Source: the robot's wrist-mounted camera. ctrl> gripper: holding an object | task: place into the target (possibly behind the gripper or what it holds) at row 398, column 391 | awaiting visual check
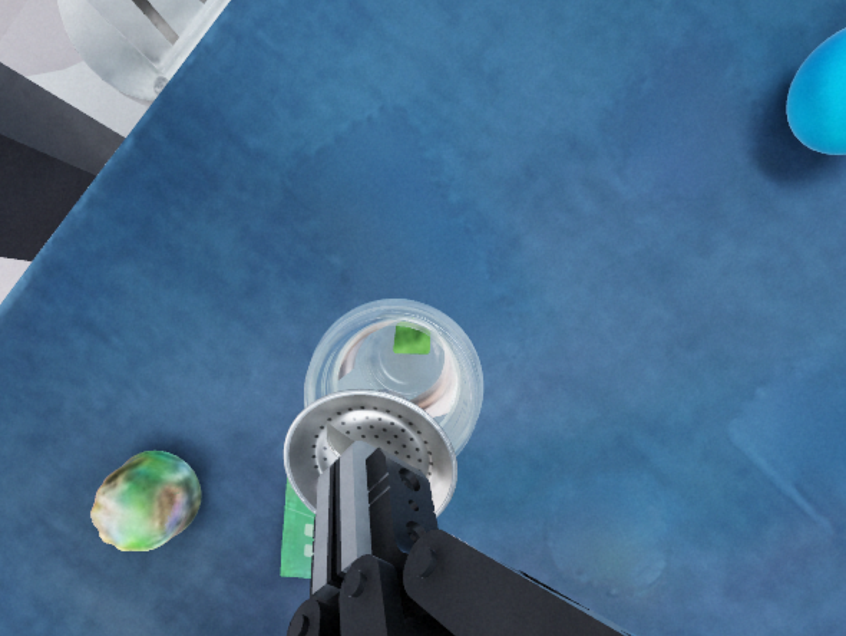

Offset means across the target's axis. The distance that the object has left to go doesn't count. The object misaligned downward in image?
Yes
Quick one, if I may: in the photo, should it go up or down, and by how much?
Up, 5.2 mm
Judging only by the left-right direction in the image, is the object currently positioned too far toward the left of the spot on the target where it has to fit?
Yes
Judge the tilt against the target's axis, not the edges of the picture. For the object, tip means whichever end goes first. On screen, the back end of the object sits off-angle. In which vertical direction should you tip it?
Up
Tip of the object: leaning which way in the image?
Right
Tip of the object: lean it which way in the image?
Left
